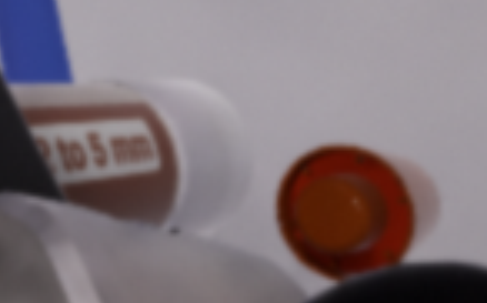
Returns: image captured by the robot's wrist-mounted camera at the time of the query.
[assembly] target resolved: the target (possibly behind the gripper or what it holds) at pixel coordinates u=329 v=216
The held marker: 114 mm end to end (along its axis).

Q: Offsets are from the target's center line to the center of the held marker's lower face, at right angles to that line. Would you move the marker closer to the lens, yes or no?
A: Yes
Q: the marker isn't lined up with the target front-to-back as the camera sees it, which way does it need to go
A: forward, toward the camera
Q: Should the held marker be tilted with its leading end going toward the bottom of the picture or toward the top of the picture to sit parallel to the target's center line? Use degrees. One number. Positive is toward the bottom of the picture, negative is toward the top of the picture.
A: 1
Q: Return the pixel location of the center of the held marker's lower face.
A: (179, 157)
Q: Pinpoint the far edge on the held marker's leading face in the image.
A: (112, 169)
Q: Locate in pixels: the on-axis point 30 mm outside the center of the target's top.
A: (238, 237)
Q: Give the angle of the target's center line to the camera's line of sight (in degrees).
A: 19
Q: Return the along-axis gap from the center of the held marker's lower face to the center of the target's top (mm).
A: 32.9
